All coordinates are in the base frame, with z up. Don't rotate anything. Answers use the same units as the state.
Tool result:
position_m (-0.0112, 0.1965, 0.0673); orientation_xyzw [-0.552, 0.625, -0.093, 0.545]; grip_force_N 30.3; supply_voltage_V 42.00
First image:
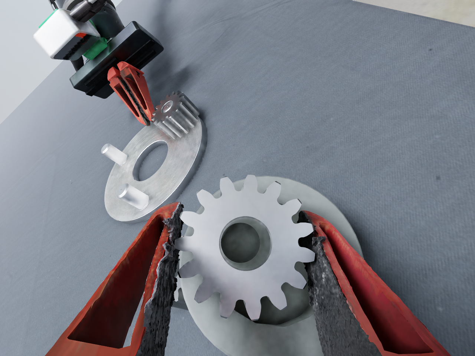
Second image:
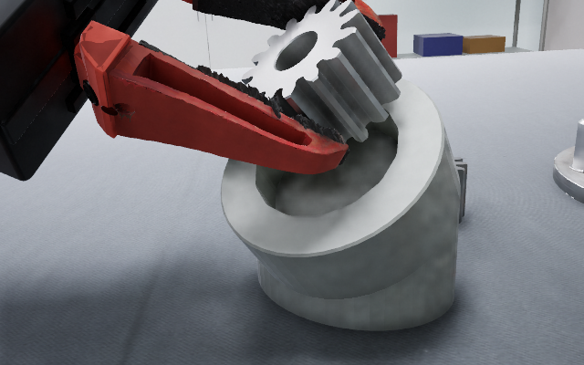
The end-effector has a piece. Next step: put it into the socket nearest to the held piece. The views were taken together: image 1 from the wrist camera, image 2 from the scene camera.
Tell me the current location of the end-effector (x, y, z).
(-0.0112, 0.1965, 0.0673)

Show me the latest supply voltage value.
42.00 V
